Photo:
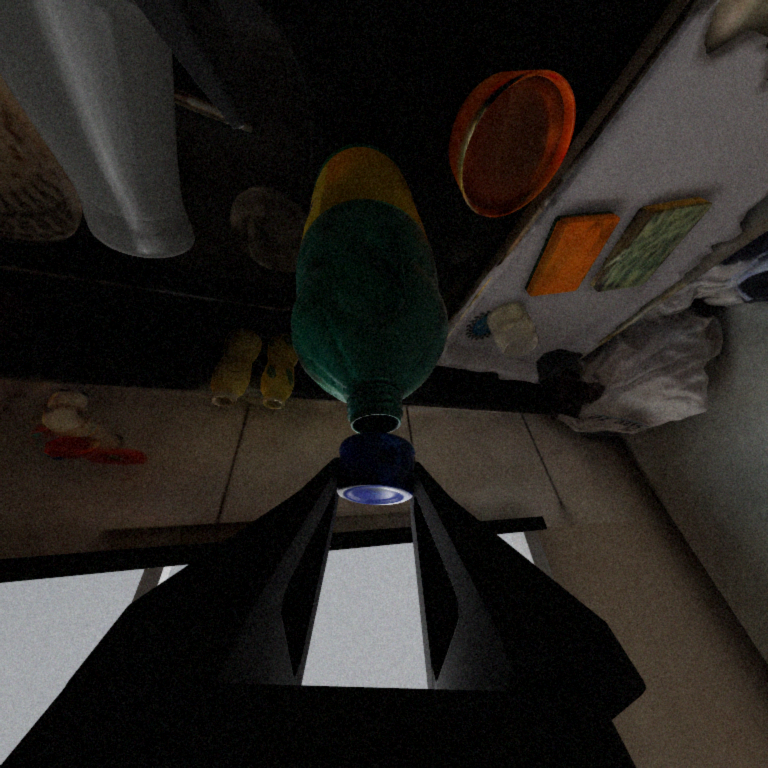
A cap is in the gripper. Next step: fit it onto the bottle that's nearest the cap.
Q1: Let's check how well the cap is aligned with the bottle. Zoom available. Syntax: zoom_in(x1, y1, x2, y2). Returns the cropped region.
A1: zoom_in(280, 360, 430, 510)
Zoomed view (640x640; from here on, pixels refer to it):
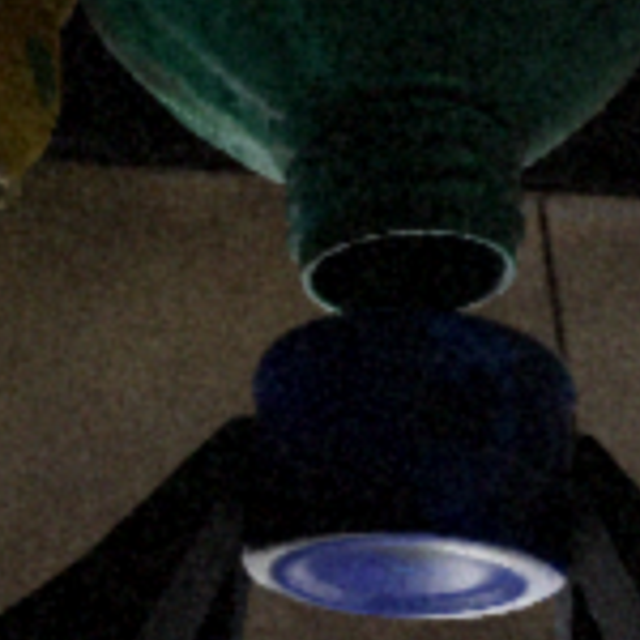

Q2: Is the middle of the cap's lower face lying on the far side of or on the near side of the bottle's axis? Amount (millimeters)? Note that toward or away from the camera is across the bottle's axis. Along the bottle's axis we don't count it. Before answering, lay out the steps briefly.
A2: Leading end at (415,381), bottle at (409,278)
Gap along the axis ≈ 16.1 mm
Pushed straight on, it lands at (407,247)
Its miss has a component of 30.7 px to the near side
Scale that way ≈ 3.55 px/mm
Offset = 30.7 / 3.55 = 8.6 mm
Final answer: 8.6 mm to the near side

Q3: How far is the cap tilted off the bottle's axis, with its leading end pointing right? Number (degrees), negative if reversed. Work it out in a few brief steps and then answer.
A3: Leading end at (415,381)
20 mm back along its center line: (404,577)
If it were straight, that would be at (427,581)
The difference has a component of 21.9 px left
At about 10.28 px/mm, that's 21.9 / 10.28 = 2.1 mm
Its tail end leans asin(2.1 / 20) = 6° that way, so its leading end points right
Final answer: +6

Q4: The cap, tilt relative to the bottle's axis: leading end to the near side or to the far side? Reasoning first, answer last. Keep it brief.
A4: If it were straight, the cap would be seen about 71° from end-on
It's seen about 66° from end-on
Its tail end leans 71 - 66 = 5° to the near side, so its leading end points to the far side
Final answer: Far side
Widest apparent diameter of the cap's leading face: 320 px
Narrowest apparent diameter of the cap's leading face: 136 px
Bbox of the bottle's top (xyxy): [301, 228, 517, 321]
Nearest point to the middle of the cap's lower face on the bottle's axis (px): (417,406)
